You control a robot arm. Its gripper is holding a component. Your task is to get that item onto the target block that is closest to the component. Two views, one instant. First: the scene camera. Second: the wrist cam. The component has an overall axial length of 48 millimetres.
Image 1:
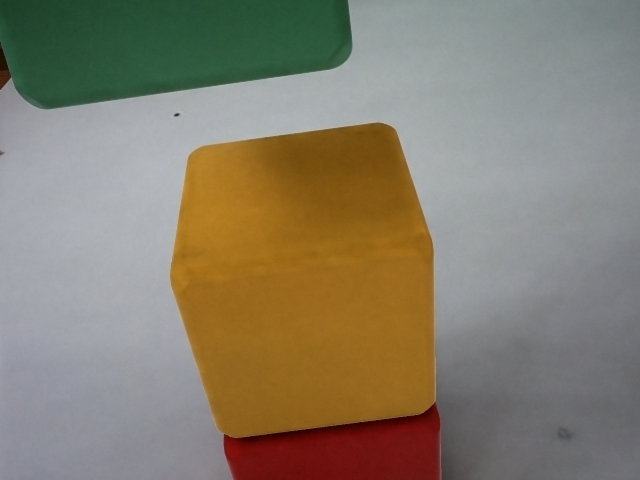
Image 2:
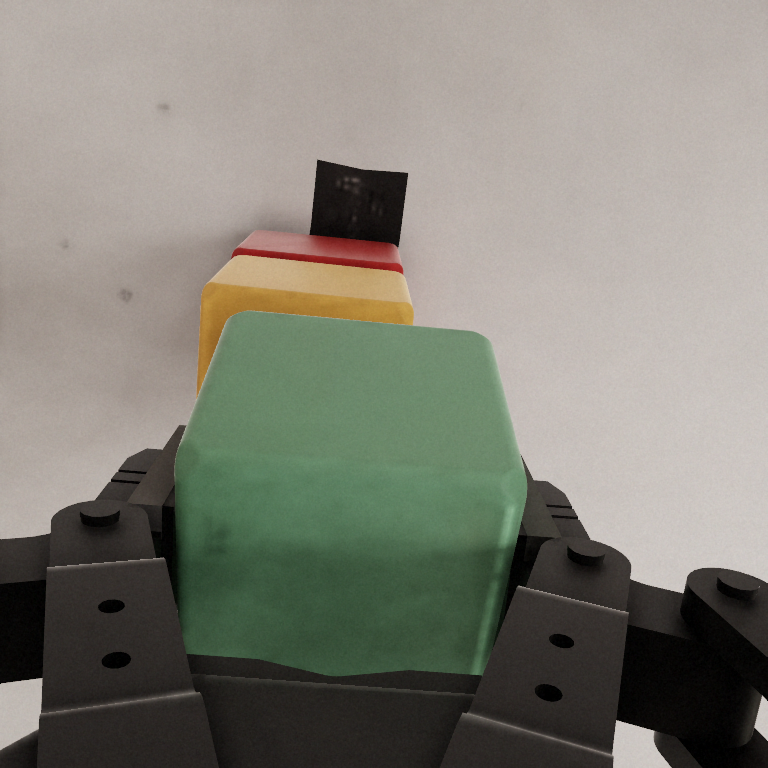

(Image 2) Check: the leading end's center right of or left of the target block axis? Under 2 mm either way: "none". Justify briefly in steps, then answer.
Leading end at (350, 428), target block at (299, 397)
Gap along the axis ≈ 30.4 mm
Pushed straight on, it lands at (353, 383)
Its miss has a component of 50.6 px right
Scale that way ≈ 4.39 px/mm
Offset = 50.6 / 4.39 = 11.5 mm
Final answer: right

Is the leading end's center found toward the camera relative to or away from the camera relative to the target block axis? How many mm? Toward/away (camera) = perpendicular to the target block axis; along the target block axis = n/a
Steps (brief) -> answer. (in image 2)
Image 2: leading end at (350, 428), target block at (299, 397)
Image 1: leading end at (203, 61), target block at (294, 186)
Let g be the gap along the axis, d the offset away from image 2's camera, and s the offset to the right in image 2
s ≈ 11.5 mm
In image 2 it looks 3.6 mm out along the axis: 0.31 g + 0.95 d - 0.09 s = 3.6
In image 1 it looks 23.4 mm out along the axis: 0.84 g + 0.54 d + 0.05 s = 23.4
Solving: g = 30.4 mm, d = -5.0 mm
Final answer: toward, 5.0 mm

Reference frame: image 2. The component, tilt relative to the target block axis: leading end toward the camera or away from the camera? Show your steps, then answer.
Leading end at (350, 428)
30 mm back along its center line: (344, 526)
If it were straight, that would be at (347, 492)
The difference has a component of 36.3 px away from the camera
At about 5.68 px/mm, that's 36.3 / 5.68 = 6.4 mm
Its back end leans asin(6.4 / 30) = 12° that way, so its leading end points toward the camera
Final answer: toward

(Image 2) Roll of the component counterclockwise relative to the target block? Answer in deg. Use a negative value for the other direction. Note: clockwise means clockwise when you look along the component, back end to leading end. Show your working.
Across its leading end, its midline runs from (228, 418) to (471, 439)
Matched to the target block, that would run from (228, 417) to (471, 440)
So it's rolled about 1° counterclockwise
Final answer: 1
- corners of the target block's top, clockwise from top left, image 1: (188, 143), (392, 116), (433, 241), (166, 276)
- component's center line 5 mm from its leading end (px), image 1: (197, 31)
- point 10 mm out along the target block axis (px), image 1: (287, 142)
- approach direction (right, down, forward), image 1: [0.11, 0.79, 0.61]
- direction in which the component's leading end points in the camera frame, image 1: [0.13, 0.90, 0.42]
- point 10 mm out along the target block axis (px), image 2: (296, 411)
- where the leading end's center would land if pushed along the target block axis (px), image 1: (236, 206)

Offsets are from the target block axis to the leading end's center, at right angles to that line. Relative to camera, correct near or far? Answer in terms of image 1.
Far

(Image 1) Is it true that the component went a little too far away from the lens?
No
